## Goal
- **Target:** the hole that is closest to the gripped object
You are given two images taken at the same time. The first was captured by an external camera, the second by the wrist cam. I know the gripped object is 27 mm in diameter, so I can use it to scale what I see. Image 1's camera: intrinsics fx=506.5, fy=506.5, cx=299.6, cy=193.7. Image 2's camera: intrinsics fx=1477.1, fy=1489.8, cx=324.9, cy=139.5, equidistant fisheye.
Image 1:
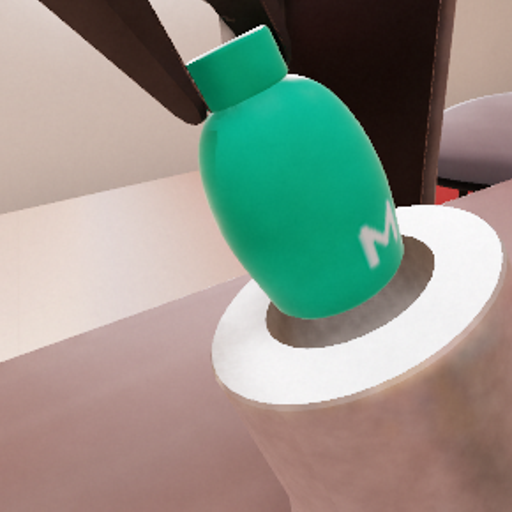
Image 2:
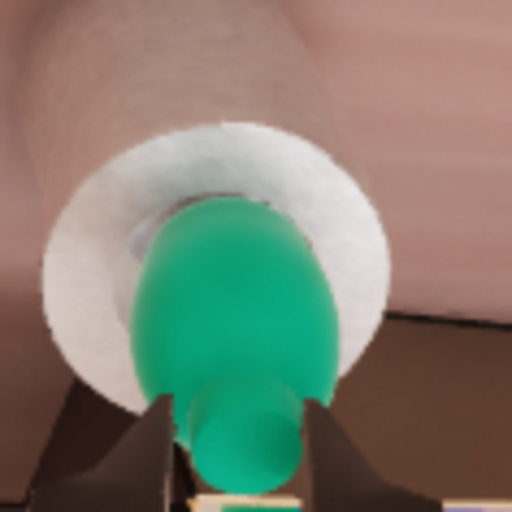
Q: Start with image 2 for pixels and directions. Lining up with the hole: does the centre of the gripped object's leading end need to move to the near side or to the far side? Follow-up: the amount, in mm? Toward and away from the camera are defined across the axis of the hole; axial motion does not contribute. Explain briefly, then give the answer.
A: Image 2: leading end at x=227, y=267, hole at x=216, y=286
Image 1: leading end at x=339, y=275, hole at x=346, y=284
Let g be the gap along the axis, d the offset away from image 2's camera, and s the offset to the right in image 2
s ≈ 1.8 mm
In image 2 it looks -2.3 mm out along the axis: 0.52 g + 0.85 d - 0.01 s = -2.3
In image 1 it looks 1.8 mm out along the axis: 0.87 g - 0.37 d + 0.32 s = 1.8
Solving: g = 0.2 mm, d = -2.8 mm
Answer: 2.8 mm to the far side
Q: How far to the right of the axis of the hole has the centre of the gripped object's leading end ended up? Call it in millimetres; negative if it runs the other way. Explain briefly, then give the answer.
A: Leading end at x=227, y=267, hole at x=216, y=286
Gap along the axis ≈ 0.2 mm
Pushed straight in, it lands at x=227, y=266
Its miss has a component of 13.4 px right
Scale that way ≈ 7.25 px/mm
Offset = 13.4 / 7.25 = 1.8 mm
Answer: +1.8
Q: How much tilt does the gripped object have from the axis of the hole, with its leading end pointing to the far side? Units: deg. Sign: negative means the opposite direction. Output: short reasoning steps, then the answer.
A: Leading end at x=227, y=267
30 mm back along its center line: x=241, y=397
If it were straight, that would be at x=246, y=395
The difference has a component of 0.7 px to the far side
At about 6.78 px/mm, that's 0.7 / 6.78 = 0.1 mm
Its back end leans asin(0.1 / 30) = 0° that way
Answer: 0
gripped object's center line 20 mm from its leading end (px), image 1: x=288, y=172
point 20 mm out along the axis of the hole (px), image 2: x=227, y=368
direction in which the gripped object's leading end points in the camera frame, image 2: [-0.11, -0.44, 0.89]
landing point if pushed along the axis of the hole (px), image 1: x=340, y=276
